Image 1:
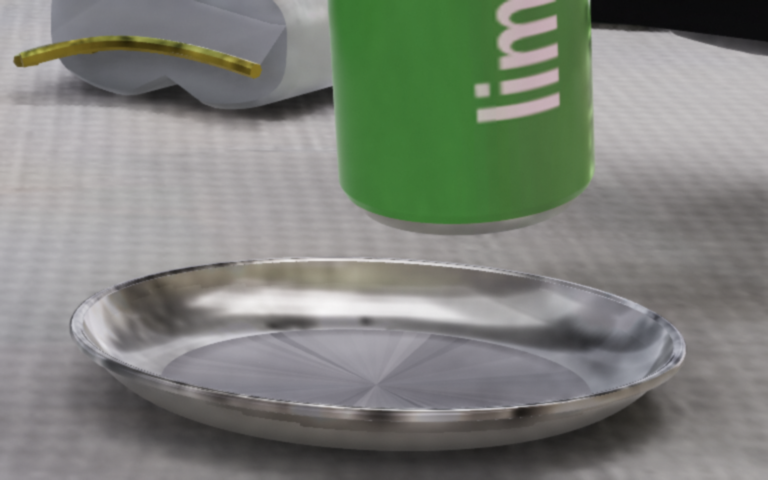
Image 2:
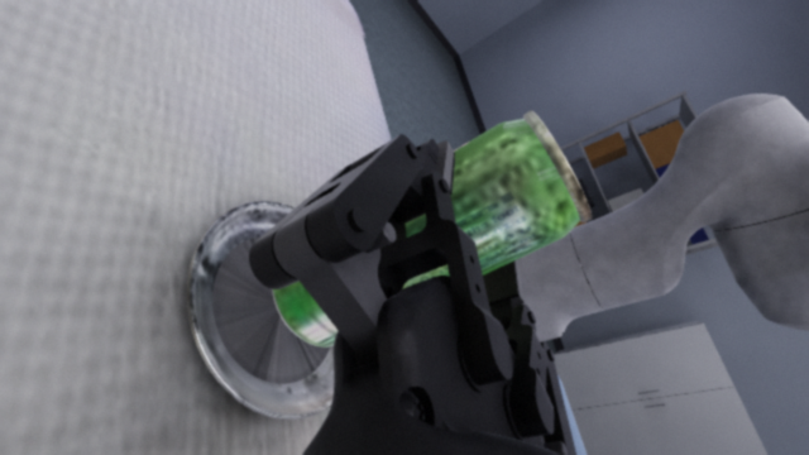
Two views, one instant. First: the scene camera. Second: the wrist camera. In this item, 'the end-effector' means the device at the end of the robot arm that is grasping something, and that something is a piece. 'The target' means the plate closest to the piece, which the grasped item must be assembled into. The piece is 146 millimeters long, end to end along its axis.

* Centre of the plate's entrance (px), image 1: [378, 326]
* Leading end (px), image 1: [467, 197]
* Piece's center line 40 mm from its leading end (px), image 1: [459, 24]
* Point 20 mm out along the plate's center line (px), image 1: [382, 238]
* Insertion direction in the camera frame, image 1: [-0.04, 0.98, 0.22]
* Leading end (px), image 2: [305, 300]
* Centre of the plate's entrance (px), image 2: [296, 299]
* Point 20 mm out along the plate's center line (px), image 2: [319, 290]
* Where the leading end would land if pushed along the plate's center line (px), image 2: [272, 313]
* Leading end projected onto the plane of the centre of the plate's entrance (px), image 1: [461, 318]
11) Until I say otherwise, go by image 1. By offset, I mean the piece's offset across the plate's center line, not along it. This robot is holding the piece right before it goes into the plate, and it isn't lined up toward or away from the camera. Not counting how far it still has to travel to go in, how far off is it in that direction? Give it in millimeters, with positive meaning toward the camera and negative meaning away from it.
-11.1 mm
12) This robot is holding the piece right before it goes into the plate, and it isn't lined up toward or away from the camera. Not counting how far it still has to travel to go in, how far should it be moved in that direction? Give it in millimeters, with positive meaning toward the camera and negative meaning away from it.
+11.1 mm
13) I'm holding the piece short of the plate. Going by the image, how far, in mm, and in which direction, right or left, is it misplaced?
18.5 mm, right
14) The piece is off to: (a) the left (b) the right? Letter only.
b
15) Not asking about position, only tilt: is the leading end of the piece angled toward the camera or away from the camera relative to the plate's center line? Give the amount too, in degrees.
Away, 9°
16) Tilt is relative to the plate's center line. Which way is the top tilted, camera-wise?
Toward the camera.
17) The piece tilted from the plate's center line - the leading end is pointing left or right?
Right
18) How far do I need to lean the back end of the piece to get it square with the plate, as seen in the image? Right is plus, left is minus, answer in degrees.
5°
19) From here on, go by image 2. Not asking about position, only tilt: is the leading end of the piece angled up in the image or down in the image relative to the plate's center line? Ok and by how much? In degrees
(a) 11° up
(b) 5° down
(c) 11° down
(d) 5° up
b
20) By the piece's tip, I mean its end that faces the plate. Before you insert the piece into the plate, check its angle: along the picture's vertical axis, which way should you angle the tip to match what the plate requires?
Up
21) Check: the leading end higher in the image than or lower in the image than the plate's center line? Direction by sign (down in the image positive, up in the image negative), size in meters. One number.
0.0021
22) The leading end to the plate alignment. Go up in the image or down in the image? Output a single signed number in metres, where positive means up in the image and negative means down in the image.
0.0021
